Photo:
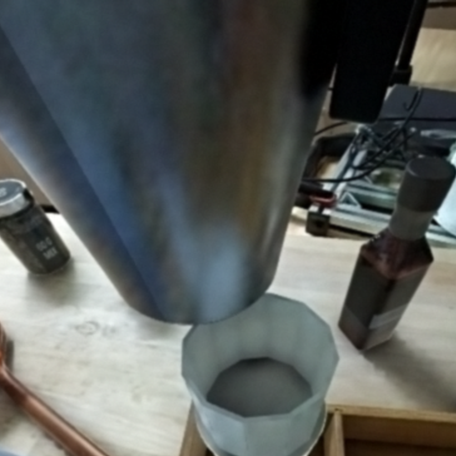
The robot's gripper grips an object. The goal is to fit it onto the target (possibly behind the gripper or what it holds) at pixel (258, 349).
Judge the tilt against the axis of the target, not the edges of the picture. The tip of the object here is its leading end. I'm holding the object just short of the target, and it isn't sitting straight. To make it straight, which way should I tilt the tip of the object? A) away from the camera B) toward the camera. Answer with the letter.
B

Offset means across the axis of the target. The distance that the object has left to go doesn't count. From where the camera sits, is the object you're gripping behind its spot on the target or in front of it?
Behind

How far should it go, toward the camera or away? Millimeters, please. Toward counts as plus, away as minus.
+29.0 mm

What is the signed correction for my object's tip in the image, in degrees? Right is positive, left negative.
3°

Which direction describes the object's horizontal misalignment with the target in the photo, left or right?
Left

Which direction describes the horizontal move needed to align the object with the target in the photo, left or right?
Right
